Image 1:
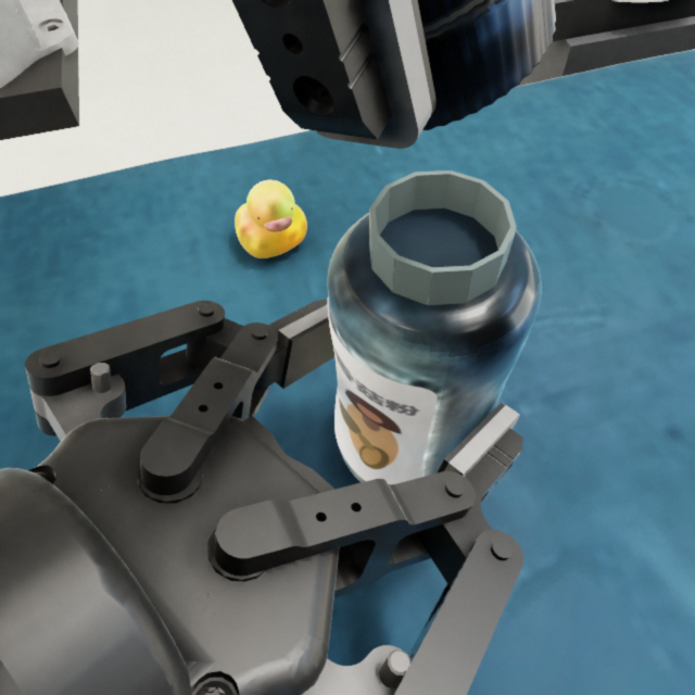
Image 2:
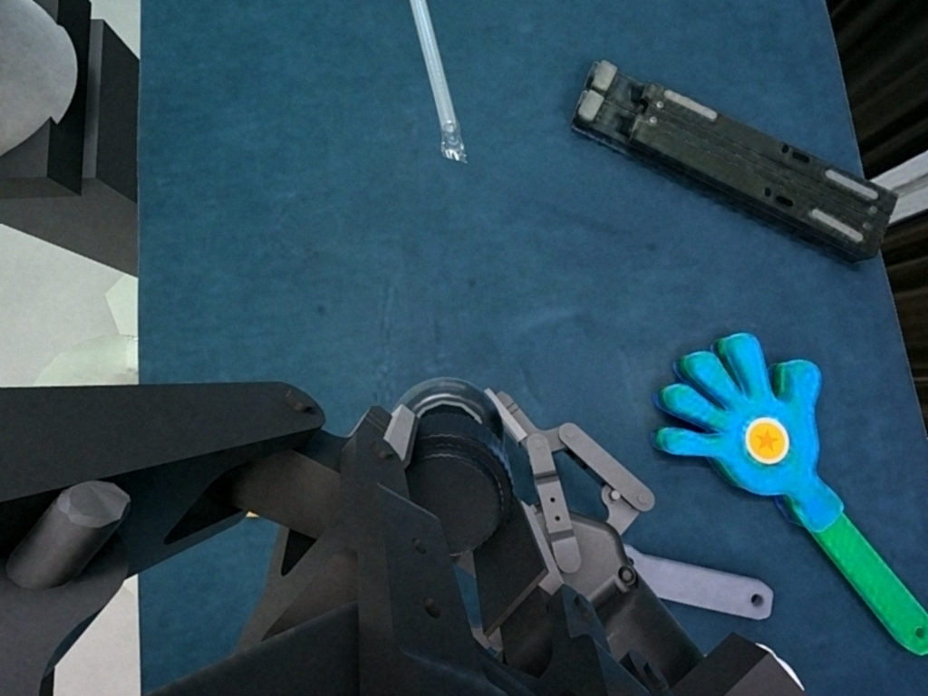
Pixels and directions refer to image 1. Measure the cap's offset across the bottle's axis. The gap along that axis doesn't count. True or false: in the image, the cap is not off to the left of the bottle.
False

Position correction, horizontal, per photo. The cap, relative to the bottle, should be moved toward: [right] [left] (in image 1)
Right

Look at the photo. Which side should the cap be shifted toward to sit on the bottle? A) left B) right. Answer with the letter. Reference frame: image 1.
B

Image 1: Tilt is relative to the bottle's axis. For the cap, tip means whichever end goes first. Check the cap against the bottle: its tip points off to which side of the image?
Right

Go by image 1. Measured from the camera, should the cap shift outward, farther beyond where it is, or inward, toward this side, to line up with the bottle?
Outward

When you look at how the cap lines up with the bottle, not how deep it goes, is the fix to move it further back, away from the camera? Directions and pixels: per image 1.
Yes

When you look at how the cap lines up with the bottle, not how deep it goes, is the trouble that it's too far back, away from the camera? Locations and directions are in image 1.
No
